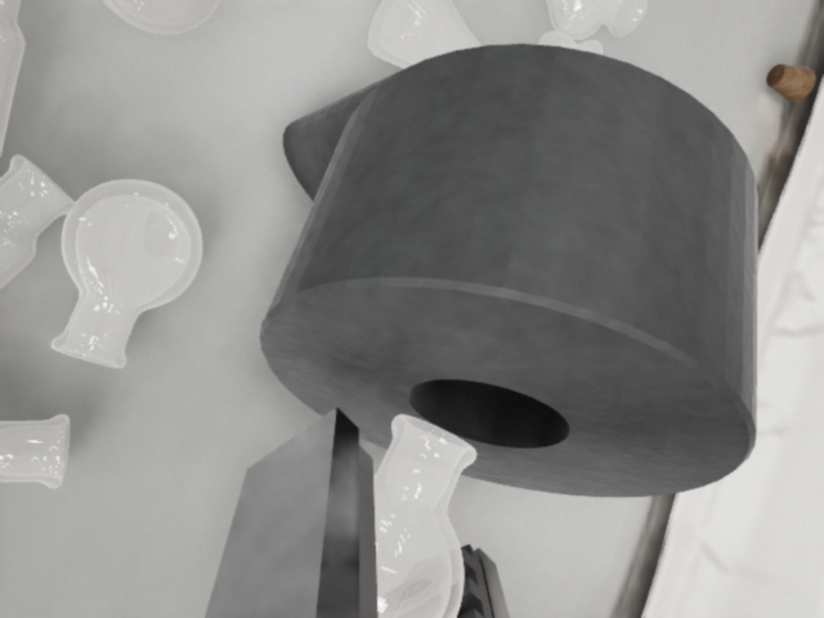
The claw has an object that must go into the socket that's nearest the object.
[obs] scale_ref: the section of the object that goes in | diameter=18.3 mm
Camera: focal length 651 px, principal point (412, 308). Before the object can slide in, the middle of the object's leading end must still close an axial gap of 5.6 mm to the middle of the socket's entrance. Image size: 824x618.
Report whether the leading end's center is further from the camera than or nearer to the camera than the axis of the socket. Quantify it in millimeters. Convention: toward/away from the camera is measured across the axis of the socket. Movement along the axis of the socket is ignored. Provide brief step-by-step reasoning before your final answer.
Leading end at (437, 431), socket at (486, 416)
Gap along the axis ≈ 5.6 mm
Pushed straight in, it lands at (448, 385)
Its miss has a component of 20.9 px nearer to the camera
Scale that way ≈ 3.08 px/mm
Offset = 20.9 / 3.08 = 6.8 mm
Answer: 6.8 mm nearer
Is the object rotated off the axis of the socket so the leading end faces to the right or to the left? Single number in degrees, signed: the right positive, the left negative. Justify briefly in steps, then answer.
Leading end at (437, 431)
10 mm back along its center line: (399, 517)
If it were straight, that would be at (414, 521)
The difference has a component of 16.5 px to the left
At about 9.53 px/mm, that's 16.5 / 9.53 = 1.7 mm
Its rear end leans asin(1.7 / 10) = 10° that way, so its leading end points to the right
Answer: 10
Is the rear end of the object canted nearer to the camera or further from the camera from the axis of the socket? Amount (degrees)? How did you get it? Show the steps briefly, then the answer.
If it were straight, the object would be seen about 72° from end-on
It's seen about 83° from end-on
Its rear end leans 83 - 72 = 11° further from the camera, so its leading end points nearer to the camera
Answer: 11 degrees further
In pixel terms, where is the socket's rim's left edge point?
(407, 396)
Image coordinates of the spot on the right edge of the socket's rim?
(568, 437)
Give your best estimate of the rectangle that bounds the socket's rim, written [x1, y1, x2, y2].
[407, 379, 569, 448]
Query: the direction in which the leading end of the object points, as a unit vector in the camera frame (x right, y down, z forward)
[0.41, -0.87, 0.27]
